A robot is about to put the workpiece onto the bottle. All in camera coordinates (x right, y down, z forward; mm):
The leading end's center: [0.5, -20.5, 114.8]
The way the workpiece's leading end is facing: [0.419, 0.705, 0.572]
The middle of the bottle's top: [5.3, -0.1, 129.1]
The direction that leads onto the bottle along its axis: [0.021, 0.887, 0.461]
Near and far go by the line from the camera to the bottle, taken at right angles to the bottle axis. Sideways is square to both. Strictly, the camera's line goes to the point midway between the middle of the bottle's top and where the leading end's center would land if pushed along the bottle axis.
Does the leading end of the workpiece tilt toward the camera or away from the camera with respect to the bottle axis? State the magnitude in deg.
Away, 12°
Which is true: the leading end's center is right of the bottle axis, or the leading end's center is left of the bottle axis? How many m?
Left, 0.004 m
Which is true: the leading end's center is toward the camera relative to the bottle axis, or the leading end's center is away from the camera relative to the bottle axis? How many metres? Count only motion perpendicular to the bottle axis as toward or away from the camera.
Toward, 0.003 m
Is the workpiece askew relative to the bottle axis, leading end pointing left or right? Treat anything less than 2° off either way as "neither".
Right
